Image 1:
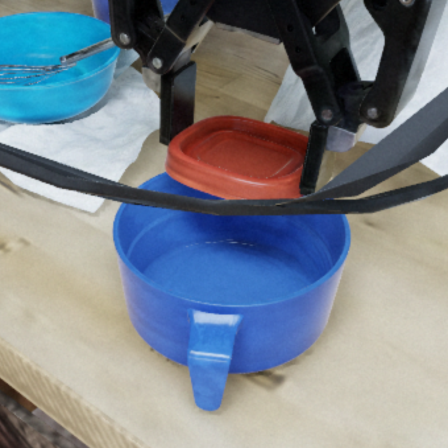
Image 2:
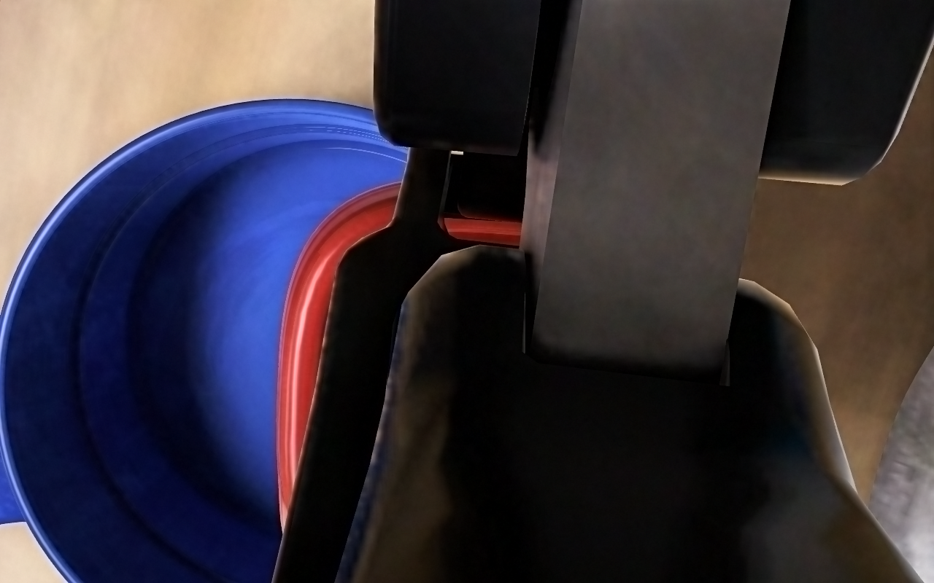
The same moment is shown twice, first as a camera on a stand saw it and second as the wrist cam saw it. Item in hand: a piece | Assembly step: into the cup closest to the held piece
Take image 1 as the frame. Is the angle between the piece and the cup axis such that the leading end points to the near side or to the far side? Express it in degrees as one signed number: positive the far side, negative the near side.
-7

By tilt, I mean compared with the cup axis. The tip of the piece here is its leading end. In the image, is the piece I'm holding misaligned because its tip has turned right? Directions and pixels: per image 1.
No

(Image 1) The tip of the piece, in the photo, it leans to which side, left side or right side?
left

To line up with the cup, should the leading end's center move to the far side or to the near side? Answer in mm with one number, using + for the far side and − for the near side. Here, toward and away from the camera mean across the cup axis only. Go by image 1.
-32

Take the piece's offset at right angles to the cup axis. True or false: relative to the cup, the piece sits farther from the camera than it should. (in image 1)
True

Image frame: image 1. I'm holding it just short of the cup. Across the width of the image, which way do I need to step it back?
To the left.

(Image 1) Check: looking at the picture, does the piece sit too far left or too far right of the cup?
Too far right
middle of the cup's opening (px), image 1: (230, 225)
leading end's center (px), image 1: (245, 169)
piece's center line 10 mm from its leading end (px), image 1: (248, 150)
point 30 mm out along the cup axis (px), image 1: (232, 169)
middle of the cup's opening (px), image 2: (298, 412)
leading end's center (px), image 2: (483, 397)
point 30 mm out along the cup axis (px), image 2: (261, 477)
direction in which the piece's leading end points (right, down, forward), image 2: [-0.13, -0.23, 0.96]
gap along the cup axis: 9 mm
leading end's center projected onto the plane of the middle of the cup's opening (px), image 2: (483, 382)
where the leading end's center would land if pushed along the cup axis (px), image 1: (244, 185)

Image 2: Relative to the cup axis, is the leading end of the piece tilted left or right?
left

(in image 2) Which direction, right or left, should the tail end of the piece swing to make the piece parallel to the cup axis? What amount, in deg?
left, 9°
